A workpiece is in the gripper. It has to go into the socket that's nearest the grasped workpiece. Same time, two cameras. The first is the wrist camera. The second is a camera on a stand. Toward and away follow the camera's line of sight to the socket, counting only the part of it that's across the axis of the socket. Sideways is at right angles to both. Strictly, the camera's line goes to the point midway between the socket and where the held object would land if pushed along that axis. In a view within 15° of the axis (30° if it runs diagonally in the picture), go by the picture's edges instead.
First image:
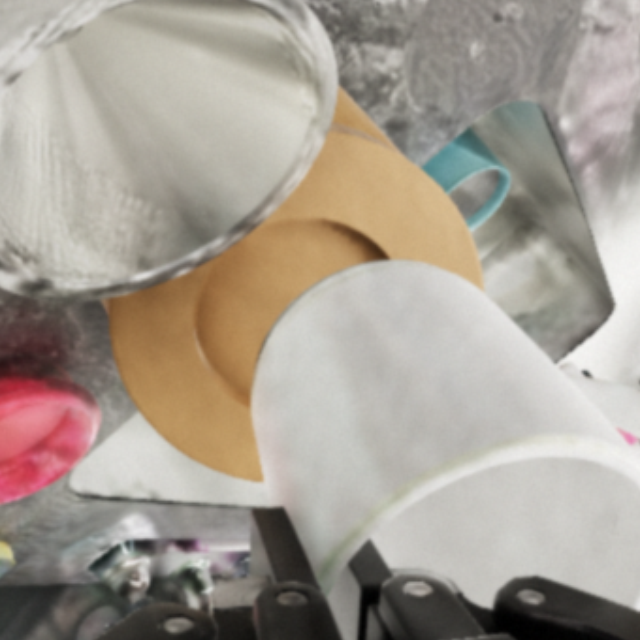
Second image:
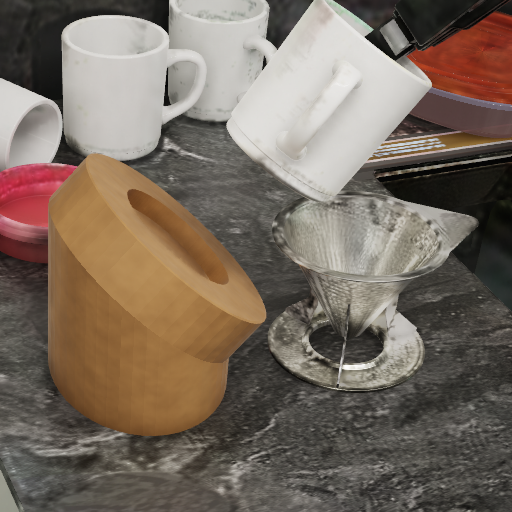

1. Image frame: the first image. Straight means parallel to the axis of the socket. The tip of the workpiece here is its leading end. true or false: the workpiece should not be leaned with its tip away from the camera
false

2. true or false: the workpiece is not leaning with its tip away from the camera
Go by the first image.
true

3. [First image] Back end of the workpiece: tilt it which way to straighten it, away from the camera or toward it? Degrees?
Toward the camera, 5.6°

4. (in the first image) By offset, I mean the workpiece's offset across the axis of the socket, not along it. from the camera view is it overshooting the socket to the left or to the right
to the right

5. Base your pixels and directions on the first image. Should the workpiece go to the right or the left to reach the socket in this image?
The left

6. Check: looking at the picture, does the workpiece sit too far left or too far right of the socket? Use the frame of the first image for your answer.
Too far right

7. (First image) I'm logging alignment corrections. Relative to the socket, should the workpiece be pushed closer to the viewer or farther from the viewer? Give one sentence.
It should be pushed farther from the viewer.

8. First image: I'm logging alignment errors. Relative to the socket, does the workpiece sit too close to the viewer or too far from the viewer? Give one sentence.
It sits too close to the viewer.

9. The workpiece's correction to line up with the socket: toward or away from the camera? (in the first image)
Away
